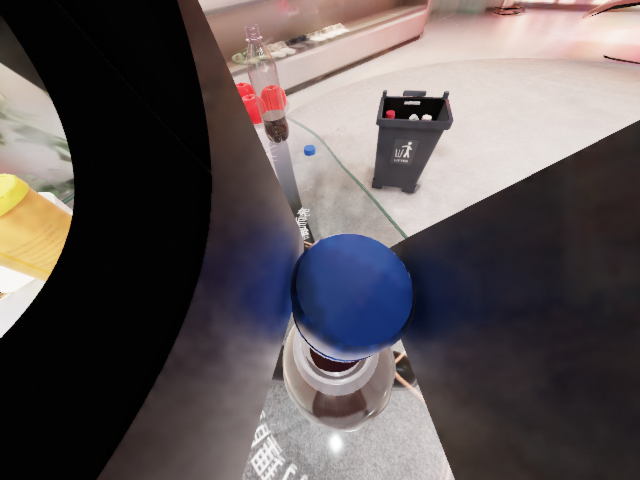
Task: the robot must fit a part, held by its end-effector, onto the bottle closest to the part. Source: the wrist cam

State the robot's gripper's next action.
Tilt the part's upper end 8° to the left and 3° toward the top of the picture, pivoting on its lower end. Shift the part 3 mm to the left and 7 mm toward the bottom of the picture. Then guide it straight on.
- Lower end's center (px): (342, 304)
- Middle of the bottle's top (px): (333, 332)
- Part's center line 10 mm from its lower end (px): (347, 294)
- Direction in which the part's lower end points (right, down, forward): [-0.05, 0.54, 0.84]
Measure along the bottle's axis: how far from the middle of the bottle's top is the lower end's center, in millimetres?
Can't tell exactly when looking along the axis: probably 2 to 13 mm. A side view would help.
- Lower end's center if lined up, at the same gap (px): (332, 327)
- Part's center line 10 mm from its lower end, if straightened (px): (342, 292)
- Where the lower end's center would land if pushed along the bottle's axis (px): (342, 311)
